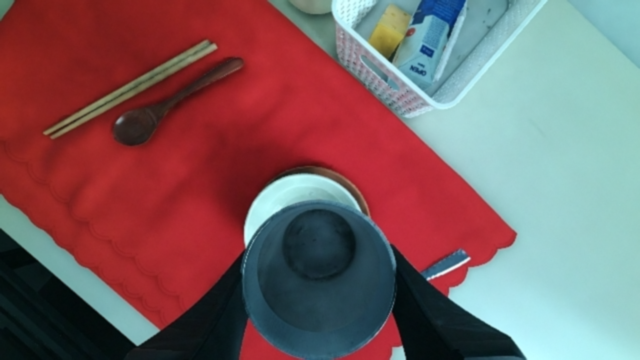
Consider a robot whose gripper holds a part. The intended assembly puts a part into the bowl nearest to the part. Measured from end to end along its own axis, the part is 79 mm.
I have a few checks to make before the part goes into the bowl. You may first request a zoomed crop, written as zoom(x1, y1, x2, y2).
zoom(180, 60, 470, 350)
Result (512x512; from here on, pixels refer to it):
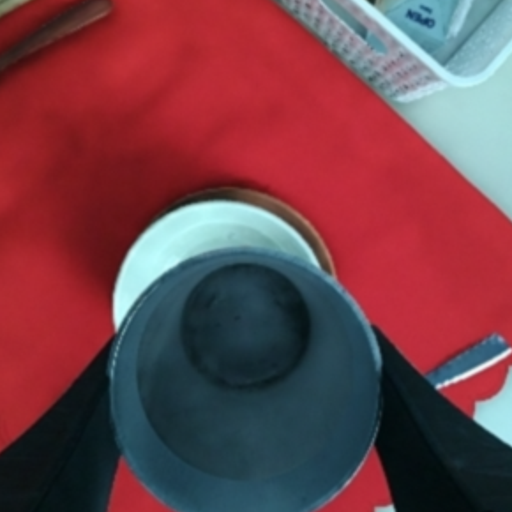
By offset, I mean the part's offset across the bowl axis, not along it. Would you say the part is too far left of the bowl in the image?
No
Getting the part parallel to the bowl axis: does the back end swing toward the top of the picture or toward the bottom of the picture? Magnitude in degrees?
Down, 4°
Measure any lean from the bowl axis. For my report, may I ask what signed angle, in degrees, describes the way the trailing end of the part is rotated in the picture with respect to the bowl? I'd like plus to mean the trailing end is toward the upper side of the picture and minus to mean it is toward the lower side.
+4°
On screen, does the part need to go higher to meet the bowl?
No
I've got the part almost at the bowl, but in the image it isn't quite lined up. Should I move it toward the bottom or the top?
bottom
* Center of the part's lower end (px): (245, 324)
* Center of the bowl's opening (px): (220, 308)
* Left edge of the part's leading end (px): (183, 324)
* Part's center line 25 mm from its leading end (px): (245, 338)
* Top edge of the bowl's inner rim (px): (220, 205)
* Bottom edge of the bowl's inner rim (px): (220, 409)
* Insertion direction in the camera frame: [0.00, -0.03, 1.00]
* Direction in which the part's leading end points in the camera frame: [0.00, 0.05, 1.00]
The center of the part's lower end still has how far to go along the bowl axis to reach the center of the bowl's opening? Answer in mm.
Hard to tell when looking along the axis: roughly 45 to 72 mm. A look from the side would settle it.
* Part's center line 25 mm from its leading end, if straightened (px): (245, 343)
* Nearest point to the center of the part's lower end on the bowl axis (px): (213, 339)
